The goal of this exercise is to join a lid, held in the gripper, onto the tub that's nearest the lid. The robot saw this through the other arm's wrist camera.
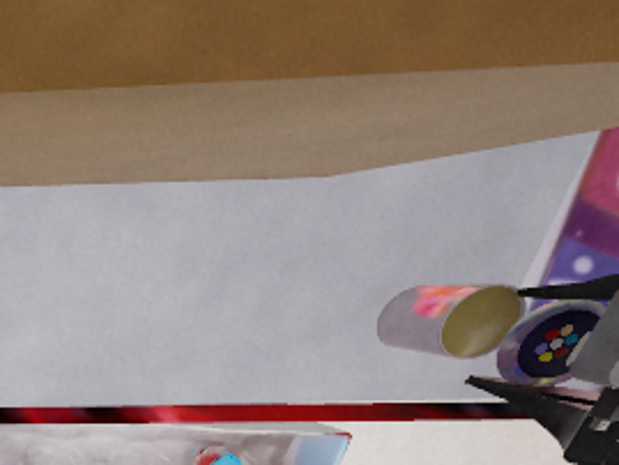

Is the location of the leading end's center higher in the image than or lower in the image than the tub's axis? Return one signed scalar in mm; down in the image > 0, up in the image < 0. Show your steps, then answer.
Leading end at [548, 343], tub at [482, 322]
Gap along the axis ≈ 28.1 mm
Pushed straight on, it lands at [492, 338]
Its miss has a component of 16.1 px down in the image
Scale that way ≈ 1.97 px/mm
Offset = 16.1 / 1.97 = 8.2 mm
Answer: 8.2

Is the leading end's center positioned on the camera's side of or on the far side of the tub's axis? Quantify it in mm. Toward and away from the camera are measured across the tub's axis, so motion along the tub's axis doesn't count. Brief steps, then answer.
Leading end at [548, 343], tub at [482, 322]
Gap along the axis ≈ 28.1 mm
Pushed straight on, it lands at [492, 338]
Its miss has a component of 18.6 px away from the camera
Scale that way ≈ 1.73 px/mm
Offset = 18.6 / 1.73 = 10.8 mm
Answer: 10.8 mm to the far side

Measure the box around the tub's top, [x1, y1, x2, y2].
[454, 298, 510, 346]

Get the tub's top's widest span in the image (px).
63

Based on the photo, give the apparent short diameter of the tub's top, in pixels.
39

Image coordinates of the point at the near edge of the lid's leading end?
[502, 339]

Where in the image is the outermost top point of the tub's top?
[496, 297]

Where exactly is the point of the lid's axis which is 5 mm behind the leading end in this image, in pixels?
[559, 344]

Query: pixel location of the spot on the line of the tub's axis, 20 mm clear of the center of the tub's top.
[520, 325]

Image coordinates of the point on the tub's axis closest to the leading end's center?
[537, 326]
